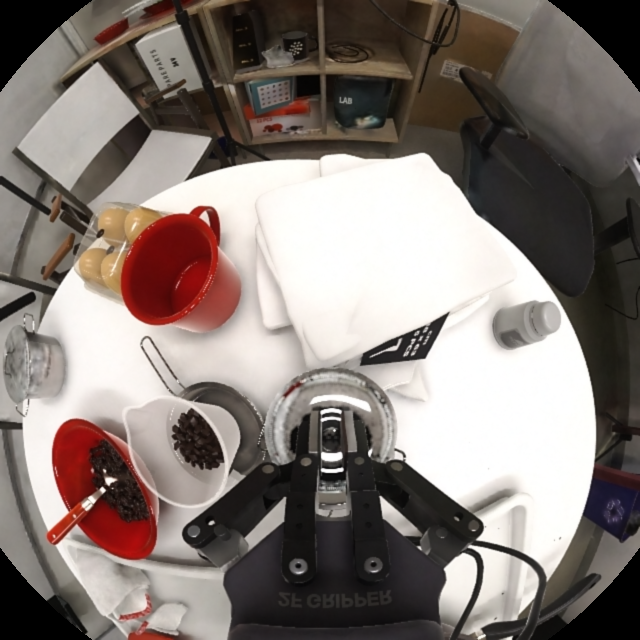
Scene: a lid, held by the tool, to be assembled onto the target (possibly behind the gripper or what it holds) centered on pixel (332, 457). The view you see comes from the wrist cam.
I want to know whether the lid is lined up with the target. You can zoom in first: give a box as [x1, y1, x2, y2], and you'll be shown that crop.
[170, 250, 510, 590]
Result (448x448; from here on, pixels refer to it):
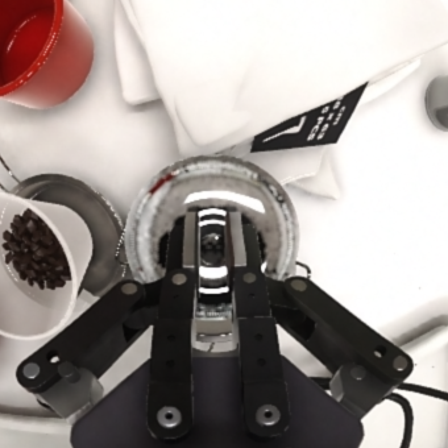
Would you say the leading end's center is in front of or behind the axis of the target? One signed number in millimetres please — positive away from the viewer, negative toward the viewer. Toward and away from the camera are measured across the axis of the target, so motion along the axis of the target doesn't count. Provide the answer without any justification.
-23.3
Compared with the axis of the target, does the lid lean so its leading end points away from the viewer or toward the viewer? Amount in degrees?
0.5 deg away
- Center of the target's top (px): (214, 273)
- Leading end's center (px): (212, 241)
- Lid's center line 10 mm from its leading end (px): (213, 246)
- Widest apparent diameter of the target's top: 166 px
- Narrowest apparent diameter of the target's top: 149 px
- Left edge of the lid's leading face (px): (125, 246)
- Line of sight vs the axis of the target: 19.0 deg
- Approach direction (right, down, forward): [0.02, 0.18, 0.98]
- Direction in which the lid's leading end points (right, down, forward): [0.02, 0.18, 0.98]
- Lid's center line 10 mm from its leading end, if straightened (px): (212, 246)
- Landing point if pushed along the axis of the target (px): (212, 235)
